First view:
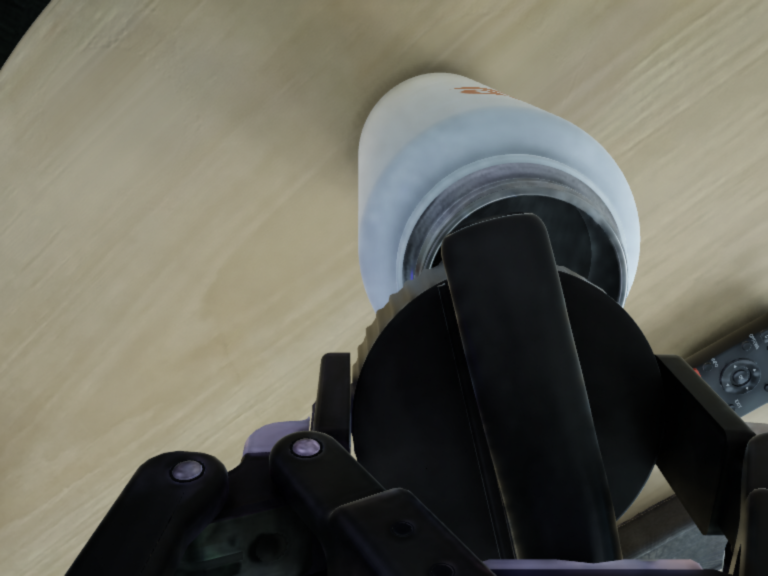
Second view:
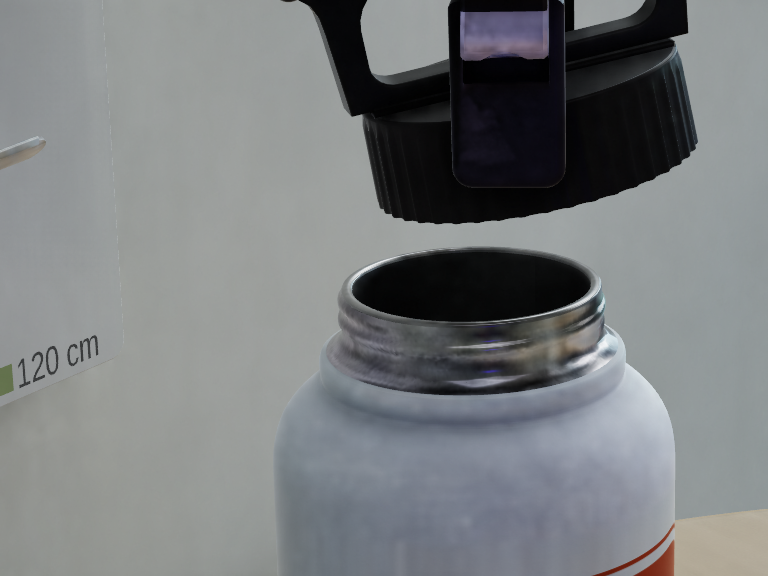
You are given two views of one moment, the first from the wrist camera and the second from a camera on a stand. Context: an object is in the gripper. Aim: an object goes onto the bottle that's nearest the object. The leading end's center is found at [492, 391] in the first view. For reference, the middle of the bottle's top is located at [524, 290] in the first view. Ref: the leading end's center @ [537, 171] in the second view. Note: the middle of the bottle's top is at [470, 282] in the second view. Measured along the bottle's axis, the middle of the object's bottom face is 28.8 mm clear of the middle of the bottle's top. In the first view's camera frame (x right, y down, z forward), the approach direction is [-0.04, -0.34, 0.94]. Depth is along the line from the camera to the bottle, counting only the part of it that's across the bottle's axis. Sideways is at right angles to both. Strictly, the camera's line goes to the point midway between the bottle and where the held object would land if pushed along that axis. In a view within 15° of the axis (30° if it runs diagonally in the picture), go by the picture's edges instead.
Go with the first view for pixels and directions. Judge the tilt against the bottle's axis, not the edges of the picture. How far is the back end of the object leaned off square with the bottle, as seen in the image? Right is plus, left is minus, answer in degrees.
4.5°

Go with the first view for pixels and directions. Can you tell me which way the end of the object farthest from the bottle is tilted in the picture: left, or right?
Right
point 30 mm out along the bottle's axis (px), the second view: [468, 150]
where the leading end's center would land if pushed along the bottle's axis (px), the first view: [473, 342]
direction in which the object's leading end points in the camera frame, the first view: [-0.03, -0.16, 0.99]
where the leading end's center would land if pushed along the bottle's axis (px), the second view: [538, 300]

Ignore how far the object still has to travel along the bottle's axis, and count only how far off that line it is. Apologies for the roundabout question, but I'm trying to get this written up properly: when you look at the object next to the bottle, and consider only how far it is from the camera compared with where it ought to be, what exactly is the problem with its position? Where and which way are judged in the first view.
It's too far from the camera
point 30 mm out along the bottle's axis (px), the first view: [552, 334]

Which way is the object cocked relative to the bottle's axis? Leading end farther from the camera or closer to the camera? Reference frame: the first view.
farther

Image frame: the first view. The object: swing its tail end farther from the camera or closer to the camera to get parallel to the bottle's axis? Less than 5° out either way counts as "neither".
farther
